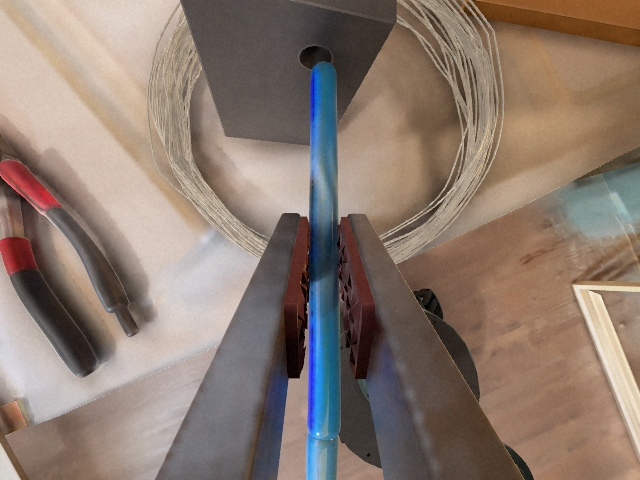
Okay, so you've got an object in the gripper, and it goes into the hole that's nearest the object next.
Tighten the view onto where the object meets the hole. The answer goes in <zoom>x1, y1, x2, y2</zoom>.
<zoom>270, 10, 410, 150</zoom>
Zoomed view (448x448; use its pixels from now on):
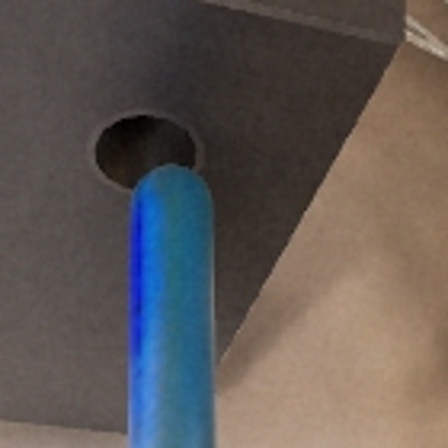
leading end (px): [171, 187]
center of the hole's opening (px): [145, 155]
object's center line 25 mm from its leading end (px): [170, 388]
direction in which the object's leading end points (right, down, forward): [0.01, -0.98, 0.21]
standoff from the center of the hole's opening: 3.4 mm
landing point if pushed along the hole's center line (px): [172, 158]
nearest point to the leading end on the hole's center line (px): [145, 185]
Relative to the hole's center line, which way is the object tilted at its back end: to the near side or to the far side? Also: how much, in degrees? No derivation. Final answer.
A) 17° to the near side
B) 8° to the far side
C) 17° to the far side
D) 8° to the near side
D
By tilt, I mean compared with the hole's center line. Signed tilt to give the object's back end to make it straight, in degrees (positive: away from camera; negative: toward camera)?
+8°
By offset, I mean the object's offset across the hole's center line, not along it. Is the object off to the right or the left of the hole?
It's off to the right.
